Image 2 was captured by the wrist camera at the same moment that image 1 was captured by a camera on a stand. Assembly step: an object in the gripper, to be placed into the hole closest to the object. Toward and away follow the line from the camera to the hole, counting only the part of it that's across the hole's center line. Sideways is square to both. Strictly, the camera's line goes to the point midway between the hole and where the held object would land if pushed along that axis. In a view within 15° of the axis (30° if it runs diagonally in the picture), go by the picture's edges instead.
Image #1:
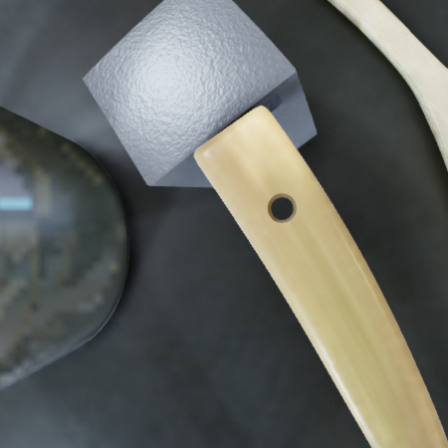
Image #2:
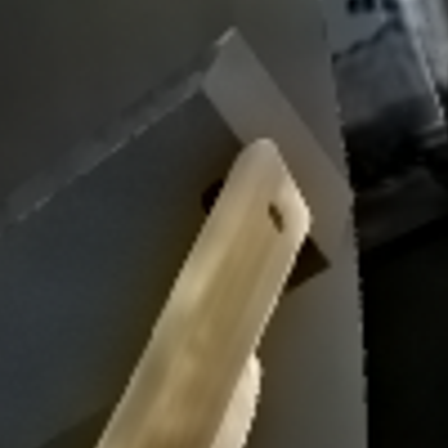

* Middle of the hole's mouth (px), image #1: [248, 123]
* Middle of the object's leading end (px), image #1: [227, 128]
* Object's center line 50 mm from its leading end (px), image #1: [354, 331]
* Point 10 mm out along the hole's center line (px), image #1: [273, 157]
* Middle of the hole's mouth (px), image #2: [245, 225]
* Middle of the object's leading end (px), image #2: [277, 184]
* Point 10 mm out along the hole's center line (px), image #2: [236, 246]
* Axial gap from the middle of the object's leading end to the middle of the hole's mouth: 1 mm
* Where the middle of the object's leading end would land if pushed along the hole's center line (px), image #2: [278, 182]
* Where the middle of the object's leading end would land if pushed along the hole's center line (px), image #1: [224, 124]
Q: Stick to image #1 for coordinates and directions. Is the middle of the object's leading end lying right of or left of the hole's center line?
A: Left
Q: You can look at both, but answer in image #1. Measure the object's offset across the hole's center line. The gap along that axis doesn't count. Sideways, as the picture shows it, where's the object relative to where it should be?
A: Too far left
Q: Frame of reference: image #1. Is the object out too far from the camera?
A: No
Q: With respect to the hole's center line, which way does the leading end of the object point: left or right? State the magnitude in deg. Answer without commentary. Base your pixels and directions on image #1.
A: 0 degrees
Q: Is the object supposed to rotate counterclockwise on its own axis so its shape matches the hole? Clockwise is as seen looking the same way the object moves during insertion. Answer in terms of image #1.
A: Yes
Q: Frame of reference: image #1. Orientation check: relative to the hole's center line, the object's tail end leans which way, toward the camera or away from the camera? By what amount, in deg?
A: 0 degrees
